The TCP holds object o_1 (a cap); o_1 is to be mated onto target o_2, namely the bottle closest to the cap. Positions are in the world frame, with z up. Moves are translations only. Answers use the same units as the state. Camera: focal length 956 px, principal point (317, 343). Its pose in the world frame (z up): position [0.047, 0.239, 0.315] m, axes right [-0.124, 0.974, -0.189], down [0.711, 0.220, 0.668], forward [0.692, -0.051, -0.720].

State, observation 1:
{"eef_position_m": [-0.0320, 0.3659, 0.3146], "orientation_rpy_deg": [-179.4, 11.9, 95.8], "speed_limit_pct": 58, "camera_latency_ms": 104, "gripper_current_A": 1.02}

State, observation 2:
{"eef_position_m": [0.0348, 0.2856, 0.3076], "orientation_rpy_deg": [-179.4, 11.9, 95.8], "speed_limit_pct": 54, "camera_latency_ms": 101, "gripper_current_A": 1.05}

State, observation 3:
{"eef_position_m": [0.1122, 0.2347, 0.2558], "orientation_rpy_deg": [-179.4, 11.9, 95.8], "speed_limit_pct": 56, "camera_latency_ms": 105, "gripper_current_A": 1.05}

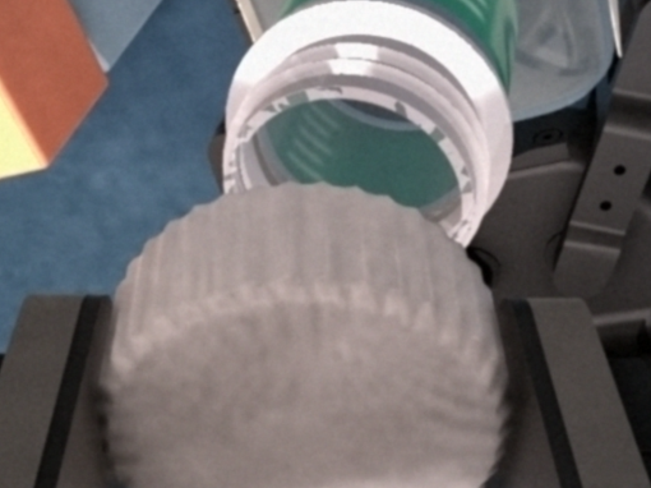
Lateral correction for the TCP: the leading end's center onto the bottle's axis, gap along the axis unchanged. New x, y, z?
[0.1147, 0.2347, 0.2558]
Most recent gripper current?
1.05 A
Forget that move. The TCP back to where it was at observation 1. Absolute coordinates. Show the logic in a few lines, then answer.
Now at [0.1122, 0.2347, 0.2558]
Move by [-0.1442, 0.1312, 0.0588]
x: 0.1122 - 0.1442 = -0.0320
y: 0.2347 + 0.1312 = 0.3659
z: 0.2558 + 0.0588 = 0.3146
Answer: [-0.0320, 0.3659, 0.3146]
